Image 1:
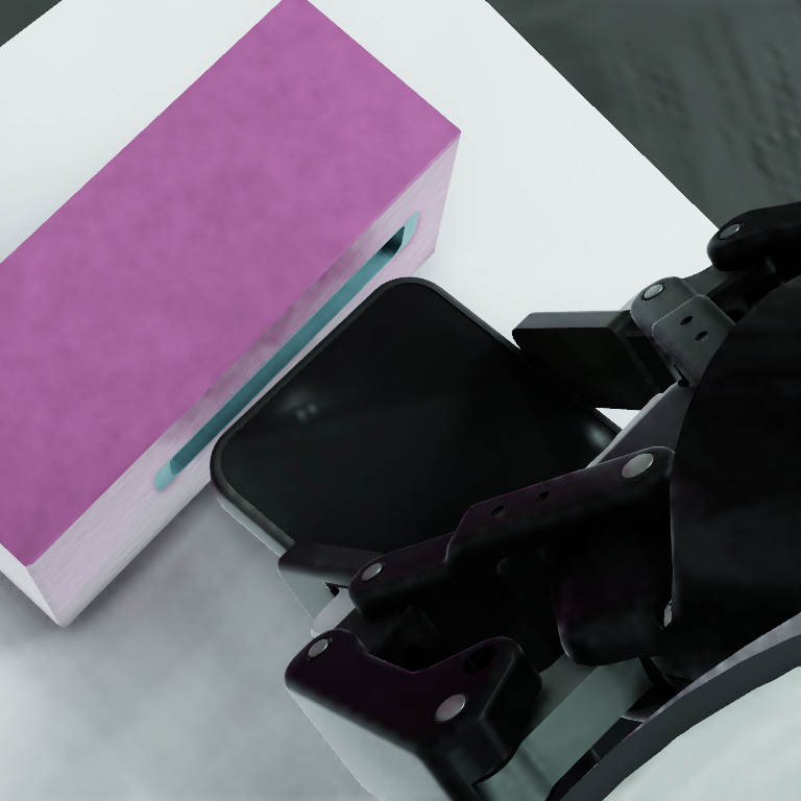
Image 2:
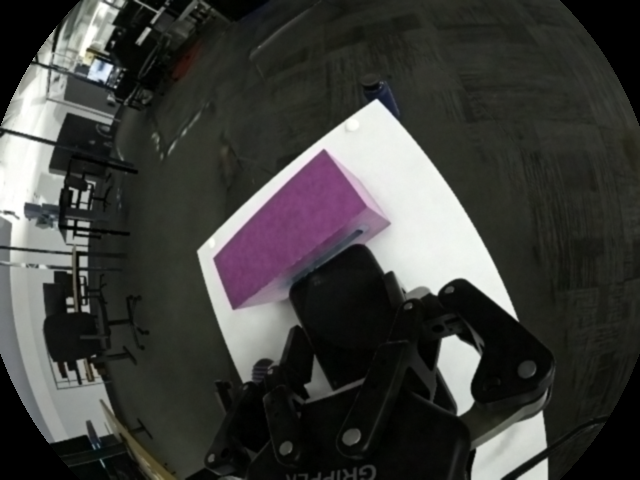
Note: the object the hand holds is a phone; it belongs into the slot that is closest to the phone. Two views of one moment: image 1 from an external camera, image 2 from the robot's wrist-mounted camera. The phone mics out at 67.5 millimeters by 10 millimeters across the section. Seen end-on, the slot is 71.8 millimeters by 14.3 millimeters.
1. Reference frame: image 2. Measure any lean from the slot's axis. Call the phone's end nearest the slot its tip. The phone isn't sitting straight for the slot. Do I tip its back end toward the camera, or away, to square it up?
Away
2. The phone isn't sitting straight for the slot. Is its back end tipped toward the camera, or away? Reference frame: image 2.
Toward
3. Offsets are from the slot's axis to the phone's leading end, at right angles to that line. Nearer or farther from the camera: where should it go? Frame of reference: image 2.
nearer
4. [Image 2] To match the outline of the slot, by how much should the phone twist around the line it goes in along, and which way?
Anticlockwise, 7°.
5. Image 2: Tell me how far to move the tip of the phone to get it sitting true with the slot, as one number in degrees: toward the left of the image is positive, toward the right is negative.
2°
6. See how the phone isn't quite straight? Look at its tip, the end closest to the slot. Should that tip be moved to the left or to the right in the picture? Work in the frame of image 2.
Left
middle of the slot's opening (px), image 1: (289, 350)
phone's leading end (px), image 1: (300, 367)
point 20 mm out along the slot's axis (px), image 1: (359, 412)
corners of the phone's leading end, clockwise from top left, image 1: (205, 447), (391, 271), (388, 294), (206, 467)
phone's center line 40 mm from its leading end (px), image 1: (443, 484)
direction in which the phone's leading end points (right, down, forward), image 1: [-0.75, -0.61, 0.26]
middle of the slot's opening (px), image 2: (320, 260)
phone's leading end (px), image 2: (323, 265)
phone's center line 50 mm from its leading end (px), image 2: (356, 329)
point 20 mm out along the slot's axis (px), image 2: (334, 285)
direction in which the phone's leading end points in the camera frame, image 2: [-0.42, -0.79, 0.44]
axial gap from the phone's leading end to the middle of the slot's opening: 3.9 mm
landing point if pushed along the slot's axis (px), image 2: (320, 261)
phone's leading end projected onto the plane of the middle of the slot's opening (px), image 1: (286, 355)
